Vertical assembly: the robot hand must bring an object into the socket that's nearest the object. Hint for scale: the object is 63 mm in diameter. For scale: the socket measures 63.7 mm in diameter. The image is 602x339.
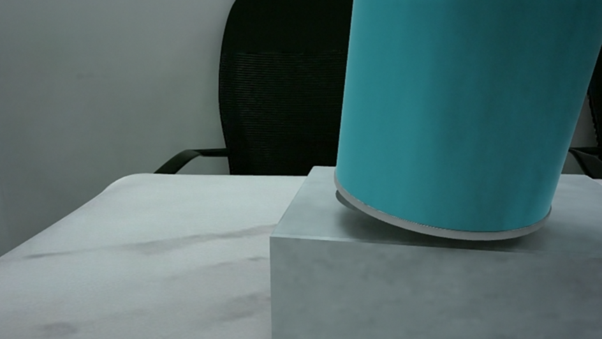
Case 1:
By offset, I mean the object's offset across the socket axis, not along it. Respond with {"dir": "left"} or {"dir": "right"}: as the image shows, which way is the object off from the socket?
{"dir": "right"}
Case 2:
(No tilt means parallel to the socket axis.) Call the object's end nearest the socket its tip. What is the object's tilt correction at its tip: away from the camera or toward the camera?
The tip needs 7.7° toward the camera.
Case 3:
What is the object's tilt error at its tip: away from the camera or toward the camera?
The tip is off by 7.7° away from the camera.
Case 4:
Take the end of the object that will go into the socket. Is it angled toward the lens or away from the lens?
Away from the lens
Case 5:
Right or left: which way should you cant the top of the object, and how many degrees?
Left, 6.1 degrees
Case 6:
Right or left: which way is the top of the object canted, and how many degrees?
Right, 6.1 degrees
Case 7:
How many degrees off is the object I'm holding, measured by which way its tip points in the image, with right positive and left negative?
-6.1°
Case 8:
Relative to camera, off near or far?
Near
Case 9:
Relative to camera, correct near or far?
Far
